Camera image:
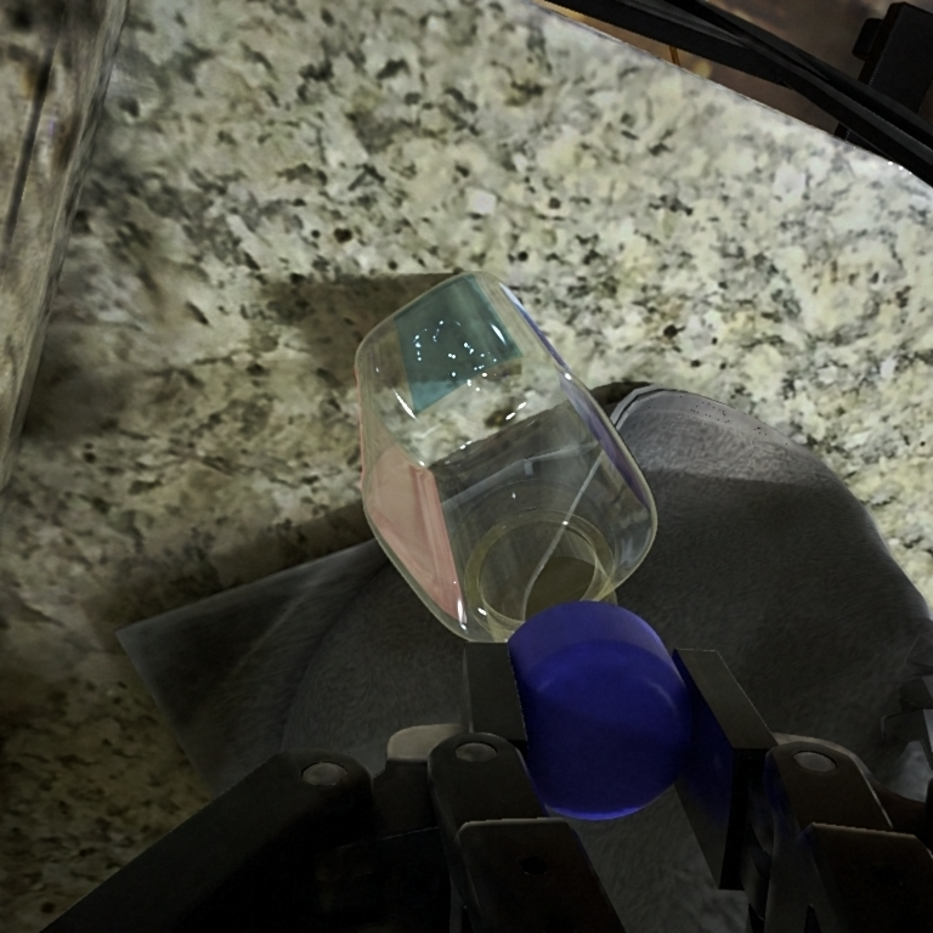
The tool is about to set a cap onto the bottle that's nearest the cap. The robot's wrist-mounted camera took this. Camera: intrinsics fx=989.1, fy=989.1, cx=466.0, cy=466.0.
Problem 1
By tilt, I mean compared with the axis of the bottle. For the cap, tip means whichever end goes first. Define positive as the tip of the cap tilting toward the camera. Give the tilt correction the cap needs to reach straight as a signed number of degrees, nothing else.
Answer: 9
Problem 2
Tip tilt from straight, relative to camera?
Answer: 9° away from the camera.
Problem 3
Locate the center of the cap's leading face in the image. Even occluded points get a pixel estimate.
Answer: (581, 684)
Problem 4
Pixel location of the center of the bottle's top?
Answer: (553, 614)
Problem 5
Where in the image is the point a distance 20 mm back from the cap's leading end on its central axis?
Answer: (603, 743)
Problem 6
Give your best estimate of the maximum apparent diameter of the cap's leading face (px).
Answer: 180 px
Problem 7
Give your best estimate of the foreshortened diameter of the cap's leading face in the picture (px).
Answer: 163 px
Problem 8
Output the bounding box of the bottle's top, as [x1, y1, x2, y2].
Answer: [488, 556, 618, 670]
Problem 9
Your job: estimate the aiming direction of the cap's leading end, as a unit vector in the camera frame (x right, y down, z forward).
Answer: [-0.05, -0.24, 0.97]
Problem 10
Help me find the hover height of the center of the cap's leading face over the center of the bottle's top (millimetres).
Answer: 23 mm
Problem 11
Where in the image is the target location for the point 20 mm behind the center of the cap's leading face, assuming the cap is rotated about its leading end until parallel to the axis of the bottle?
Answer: (610, 759)
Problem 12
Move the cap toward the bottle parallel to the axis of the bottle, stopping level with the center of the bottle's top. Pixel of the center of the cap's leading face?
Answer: (555, 616)
